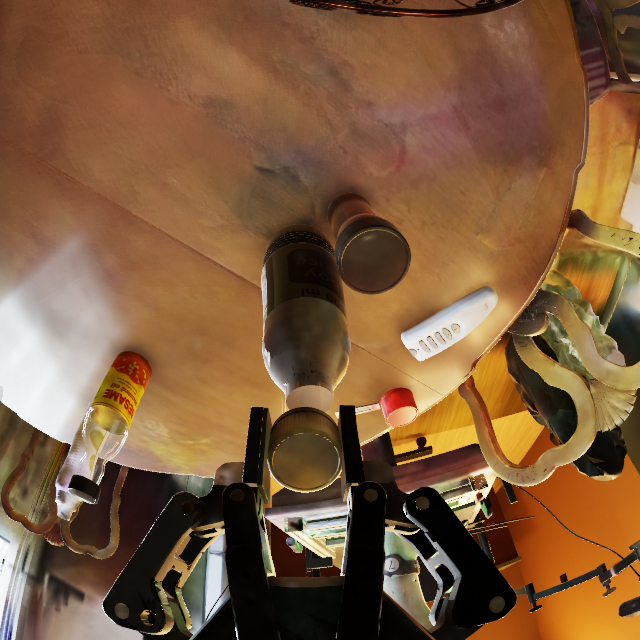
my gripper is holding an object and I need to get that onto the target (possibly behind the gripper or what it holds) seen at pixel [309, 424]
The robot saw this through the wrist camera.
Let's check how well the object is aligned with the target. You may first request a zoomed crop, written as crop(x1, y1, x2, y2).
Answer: crop(220, 380, 350, 510)
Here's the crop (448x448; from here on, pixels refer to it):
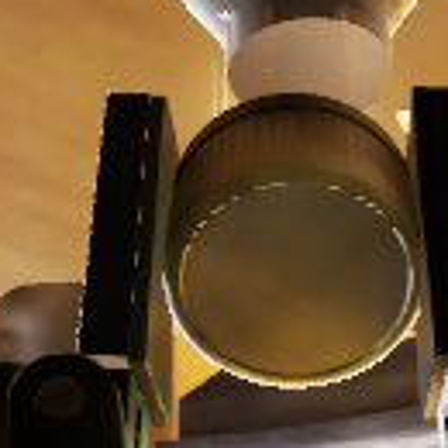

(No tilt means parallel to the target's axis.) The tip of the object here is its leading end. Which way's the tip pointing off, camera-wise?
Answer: Away from the camera.

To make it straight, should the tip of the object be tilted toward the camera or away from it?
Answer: The tip should be tilted 29° toward the camera.
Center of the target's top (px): (308, 151)
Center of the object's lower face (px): (292, 206)
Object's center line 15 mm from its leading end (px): (294, 261)
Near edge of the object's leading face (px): (285, 92)
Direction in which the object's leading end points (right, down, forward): [-0.06, -0.11, 0.99]
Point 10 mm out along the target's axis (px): (311, 210)
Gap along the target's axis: 9.1 mm
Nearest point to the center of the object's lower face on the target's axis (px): (311, 204)
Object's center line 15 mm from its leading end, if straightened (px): (297, 301)
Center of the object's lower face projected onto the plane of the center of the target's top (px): (289, 152)
